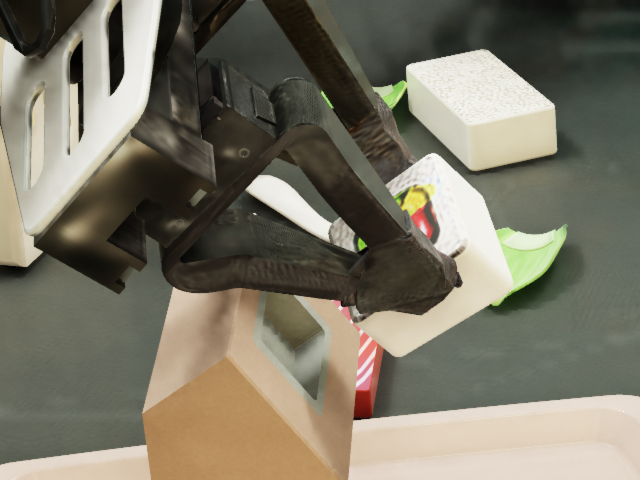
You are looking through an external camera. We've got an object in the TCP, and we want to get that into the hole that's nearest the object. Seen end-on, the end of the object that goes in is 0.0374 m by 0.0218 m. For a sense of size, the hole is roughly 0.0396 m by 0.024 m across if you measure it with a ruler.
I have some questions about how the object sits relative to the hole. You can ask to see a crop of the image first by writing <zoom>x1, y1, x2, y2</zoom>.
<zoom>220, 160, 540, 480</zoom>
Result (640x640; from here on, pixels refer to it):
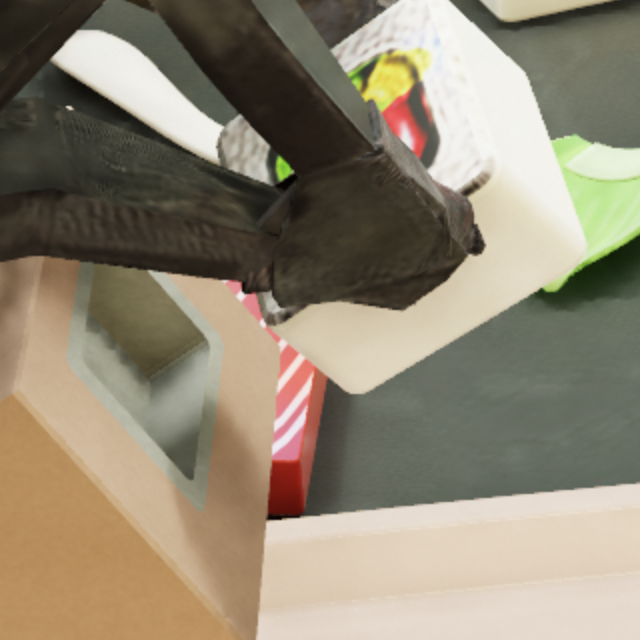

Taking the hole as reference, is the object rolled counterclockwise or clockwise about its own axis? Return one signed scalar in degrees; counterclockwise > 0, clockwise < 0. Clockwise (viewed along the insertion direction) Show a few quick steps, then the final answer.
Across its leading end, its midline runs from (233, 230) to (324, 306)
Matched to the hole, that would run from (231, 211) to (326, 325)
So it's rolled about 23° counterclockwise
Answer: 23

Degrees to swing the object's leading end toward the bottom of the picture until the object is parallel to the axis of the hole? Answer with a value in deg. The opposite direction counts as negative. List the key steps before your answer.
Leading end at (279, 268)
30 mm back along its center line: (463, 149)
If it were straight, that would be at (460, 146)
The difference has a component of 3.6 px toward the bottom of the picture
At about 7.69 px/mm, that's 3.6 / 7.69 = 0.5 mm
Its back end leans asin(0.5 / 30) = 1° that way, so its leading end points toward the top of the picture
Answer: 1

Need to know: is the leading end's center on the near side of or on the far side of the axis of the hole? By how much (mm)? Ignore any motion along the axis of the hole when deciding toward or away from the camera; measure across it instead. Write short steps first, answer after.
Leading end at (279, 268), hole at (147, 349)
Gap along the axis ≈ 23.2 mm
Pushed straight in, it lands at (142, 360)
Its miss has a component of 9.7 px to the near side
Scale that way ≈ 2.6 px/mm
Offset = 9.7 / 2.6 = 3.7 mm
Answer: near side, 3.7 mm

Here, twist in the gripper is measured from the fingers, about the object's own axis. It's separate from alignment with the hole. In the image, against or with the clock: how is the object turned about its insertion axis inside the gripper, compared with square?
against the clock

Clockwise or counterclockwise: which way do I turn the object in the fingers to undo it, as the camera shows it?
clockwise

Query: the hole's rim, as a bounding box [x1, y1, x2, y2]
[79, 219, 210, 486]

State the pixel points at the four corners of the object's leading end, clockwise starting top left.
(207, 134), (297, 211), (352, 404), (260, 329)

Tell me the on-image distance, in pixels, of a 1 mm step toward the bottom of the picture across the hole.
7.4

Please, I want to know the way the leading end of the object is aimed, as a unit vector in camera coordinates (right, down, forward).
[-0.79, 0.52, 0.31]

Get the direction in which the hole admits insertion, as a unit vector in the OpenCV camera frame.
[-0.78, 0.54, 0.32]

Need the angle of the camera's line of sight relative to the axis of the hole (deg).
70°

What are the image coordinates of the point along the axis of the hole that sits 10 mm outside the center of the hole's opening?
(205, 310)

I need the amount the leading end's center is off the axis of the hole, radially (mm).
3.8 mm
